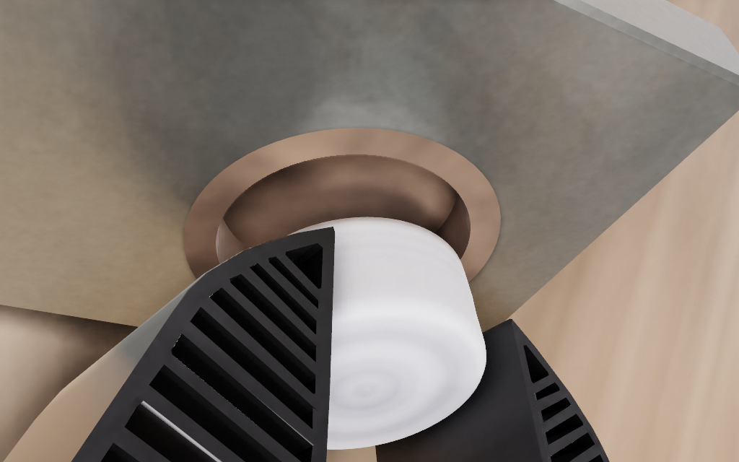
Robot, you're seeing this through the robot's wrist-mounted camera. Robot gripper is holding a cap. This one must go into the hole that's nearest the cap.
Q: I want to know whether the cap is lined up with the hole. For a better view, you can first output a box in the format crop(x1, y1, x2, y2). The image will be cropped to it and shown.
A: crop(120, 22, 560, 462)
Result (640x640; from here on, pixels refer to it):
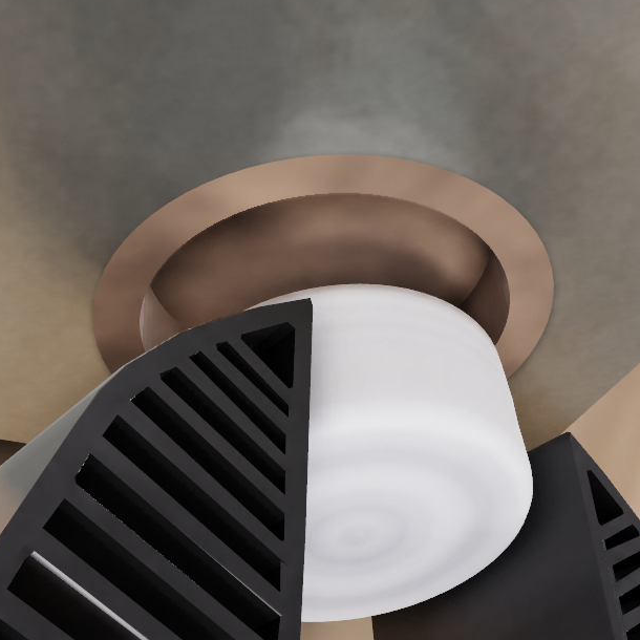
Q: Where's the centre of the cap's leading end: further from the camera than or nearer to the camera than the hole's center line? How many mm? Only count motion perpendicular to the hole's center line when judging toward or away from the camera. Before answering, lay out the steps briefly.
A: Leading end at (334, 408), hole at (327, 327)
Gap along the axis ≈ 3.1 mm
Pushed straight in, it lands at (331, 380)
Its miss has a component of 52.7 px further from the camera
Scale that way ≈ 6.71 px/mm
Offset = 52.7 / 6.71 = 7.9 mm
Final answer: further, 7.9 mm
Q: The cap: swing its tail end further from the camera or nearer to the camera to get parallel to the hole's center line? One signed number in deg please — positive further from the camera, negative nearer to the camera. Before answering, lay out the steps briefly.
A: If it were straight, the cap would be seen about 56° from end-on
It's seen about 51° from end-on
Its tail end leans 56 - 51 = 5° nearer to the camera, so its leading end points further from the camera
Final answer: 5
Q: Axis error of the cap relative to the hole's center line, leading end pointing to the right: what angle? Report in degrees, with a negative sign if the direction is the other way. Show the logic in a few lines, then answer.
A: Leading end at (334, 408)
10 mm back along its center line: (350, 499)
If it were straight, that would be at (344, 505)
The difference has a component of 7.0 px to the right
At about 11.87 px/mm, that's 7.0 / 11.87 = 0.6 mm
Its tail end leans asin(0.6 / 10) = 3° that way, so its leading end points to the left
Final answer: -3
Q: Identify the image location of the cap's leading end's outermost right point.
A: (501, 381)
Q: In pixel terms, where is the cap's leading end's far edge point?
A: (345, 504)
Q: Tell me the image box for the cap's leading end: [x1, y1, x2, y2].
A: [160, 282, 501, 507]
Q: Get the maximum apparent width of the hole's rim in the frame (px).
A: 371 px
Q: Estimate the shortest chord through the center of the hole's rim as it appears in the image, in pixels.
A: 233 px
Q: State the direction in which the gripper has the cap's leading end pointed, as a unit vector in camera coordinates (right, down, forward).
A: [-0.16, -0.70, 0.70]
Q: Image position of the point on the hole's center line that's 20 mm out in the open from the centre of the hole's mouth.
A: (350, 536)
